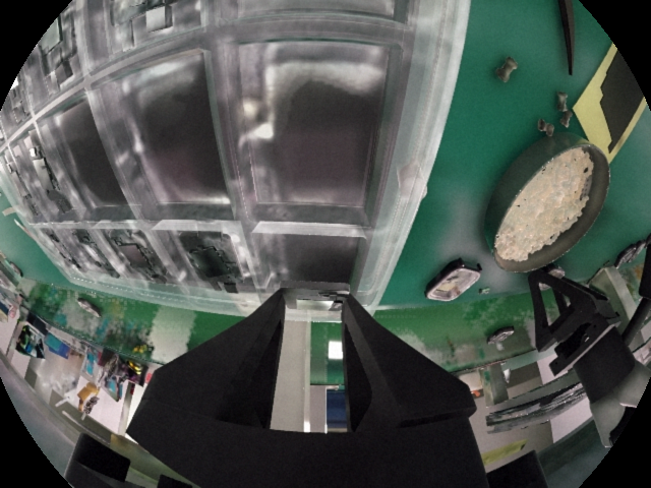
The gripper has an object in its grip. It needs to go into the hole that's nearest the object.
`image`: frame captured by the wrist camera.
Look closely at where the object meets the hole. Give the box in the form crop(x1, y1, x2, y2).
crop(200, 120, 440, 360)
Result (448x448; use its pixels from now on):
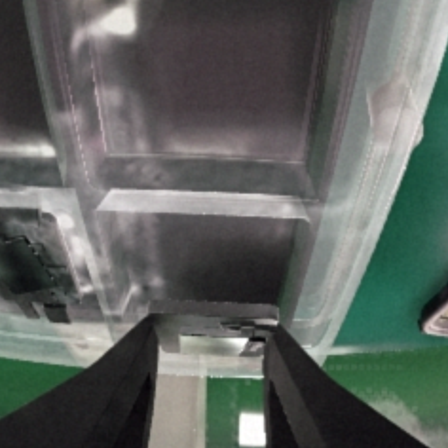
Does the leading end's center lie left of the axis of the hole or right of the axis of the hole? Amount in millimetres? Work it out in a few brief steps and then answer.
Leading end at x=212, y=326, hole at x=203, y=303
Gap along the axis ≈ 5.7 mm
Pushed straight in, it lands at x=213, y=308
Its miss has a component of 9.8 px right
Scale that way ≈ 3.85 px/mm
Offset = 9.8 / 3.85 = 2.5 mm
So: Right, 2.5 mm
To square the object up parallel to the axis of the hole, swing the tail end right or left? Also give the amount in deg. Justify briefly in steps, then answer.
Leading end at x=212, y=326
10 mm back along its center line: x=210, y=365
If it were straight, that would be at x=211, y=361
The difference has a component of 0.3 px left
At about 4.1 px/mm, that's 0.3 / 4.1 = 0.1 mm
Its tail end leans asin(0.1 / 10) = 1° that way, so its leading end points right
So: Right, 1°
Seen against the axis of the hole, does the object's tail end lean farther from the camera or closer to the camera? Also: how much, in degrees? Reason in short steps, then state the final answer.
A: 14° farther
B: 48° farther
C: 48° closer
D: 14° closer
If it were straight, the object would be seen about 59° from end-on
It's seen about 73° from end-on
Its tail end leans 73 - 59 = 14° farther from the camera, so its leading end points closer to the camera
So: A
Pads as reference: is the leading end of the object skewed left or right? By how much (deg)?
0°
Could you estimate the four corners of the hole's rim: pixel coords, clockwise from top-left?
x=96, y=211, x=313, y=220, x=275, y=361, x=133, y=355
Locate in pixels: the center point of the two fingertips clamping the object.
x=211, y=338
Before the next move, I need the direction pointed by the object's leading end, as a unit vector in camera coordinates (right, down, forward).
[0.03, -0.88, 0.48]
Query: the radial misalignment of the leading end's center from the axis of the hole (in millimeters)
3.2 mm
